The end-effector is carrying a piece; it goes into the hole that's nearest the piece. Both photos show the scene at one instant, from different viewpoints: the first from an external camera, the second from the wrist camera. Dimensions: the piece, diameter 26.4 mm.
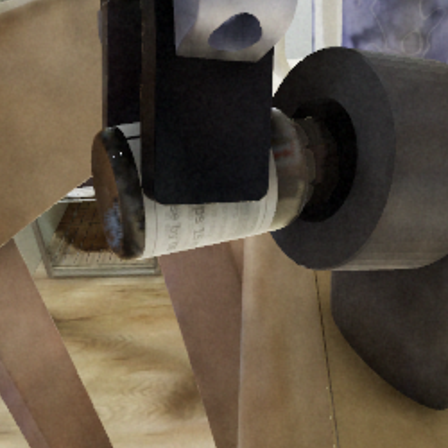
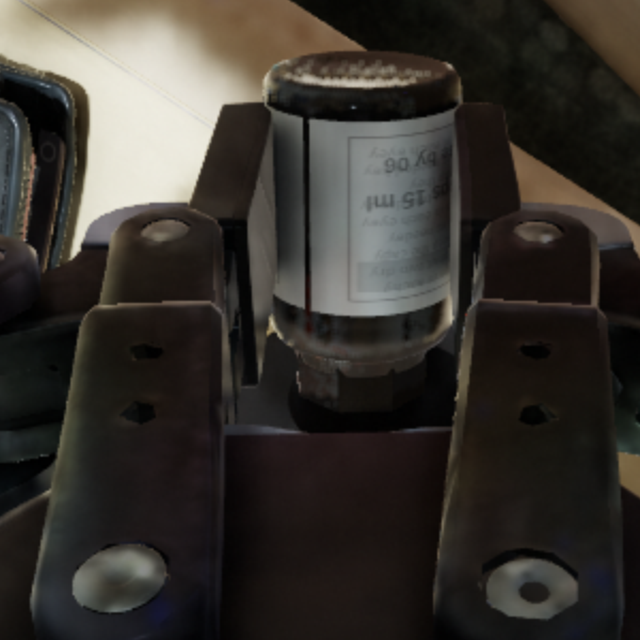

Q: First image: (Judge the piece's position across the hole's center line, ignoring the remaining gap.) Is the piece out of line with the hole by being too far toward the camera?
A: Yes
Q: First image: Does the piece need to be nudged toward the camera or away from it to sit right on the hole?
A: Away from it
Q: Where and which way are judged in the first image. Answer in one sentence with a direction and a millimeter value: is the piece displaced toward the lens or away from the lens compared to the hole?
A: It is displaced 3.1 mm toward the lens.
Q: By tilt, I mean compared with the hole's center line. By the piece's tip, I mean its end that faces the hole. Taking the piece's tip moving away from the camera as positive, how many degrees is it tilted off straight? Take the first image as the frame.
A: -4°
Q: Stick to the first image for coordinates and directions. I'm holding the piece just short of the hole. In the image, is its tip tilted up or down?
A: Up
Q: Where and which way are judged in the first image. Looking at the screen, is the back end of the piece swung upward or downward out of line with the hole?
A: downward
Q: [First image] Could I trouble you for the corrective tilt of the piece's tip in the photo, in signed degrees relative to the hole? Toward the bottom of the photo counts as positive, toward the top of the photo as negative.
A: +12°
